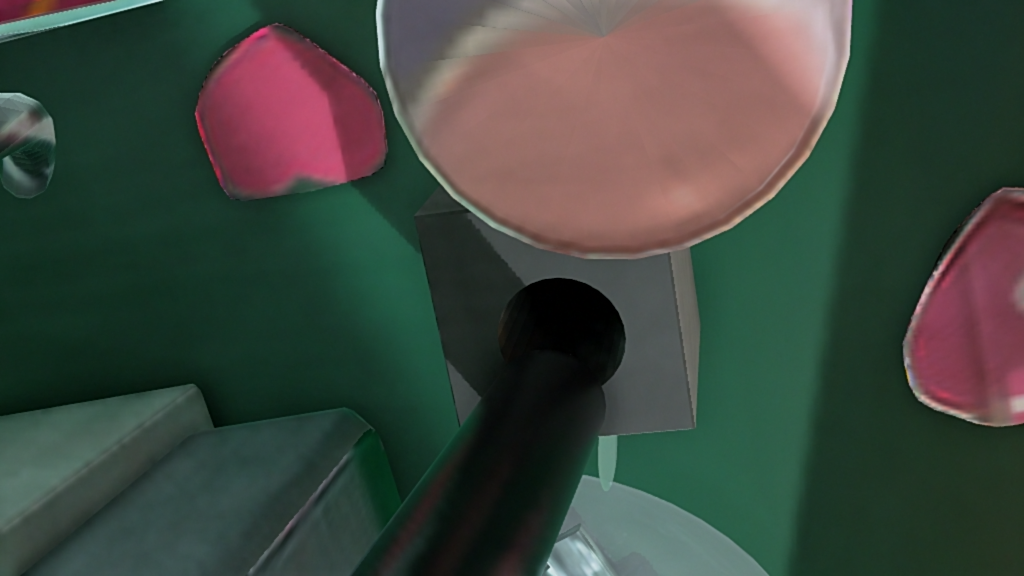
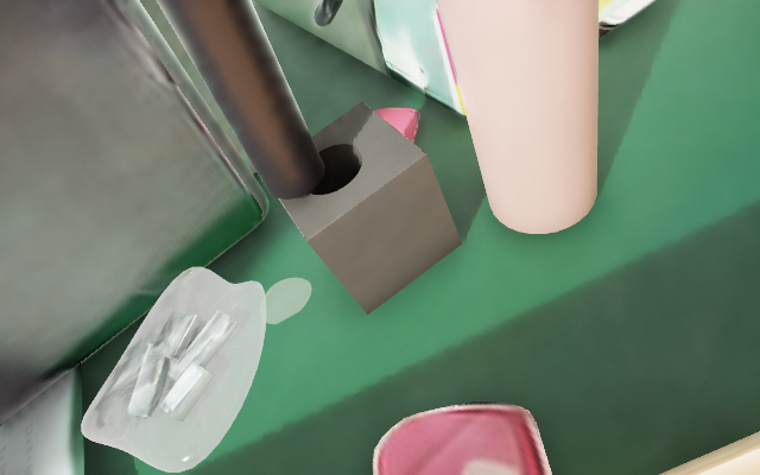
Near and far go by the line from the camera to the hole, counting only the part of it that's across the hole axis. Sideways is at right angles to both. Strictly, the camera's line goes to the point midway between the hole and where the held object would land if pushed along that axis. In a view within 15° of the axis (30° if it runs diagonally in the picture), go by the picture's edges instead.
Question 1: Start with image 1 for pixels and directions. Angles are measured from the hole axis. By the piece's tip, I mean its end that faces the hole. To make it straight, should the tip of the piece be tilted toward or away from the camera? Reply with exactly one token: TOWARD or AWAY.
TOWARD
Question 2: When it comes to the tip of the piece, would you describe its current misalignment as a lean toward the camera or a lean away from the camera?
Away
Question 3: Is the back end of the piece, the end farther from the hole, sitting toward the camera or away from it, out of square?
Toward the camera
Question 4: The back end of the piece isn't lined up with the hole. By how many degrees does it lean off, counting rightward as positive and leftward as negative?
-4°
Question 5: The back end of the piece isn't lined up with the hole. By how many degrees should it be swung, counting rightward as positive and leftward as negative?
+4°
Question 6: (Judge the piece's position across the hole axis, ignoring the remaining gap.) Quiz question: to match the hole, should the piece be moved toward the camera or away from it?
Toward it
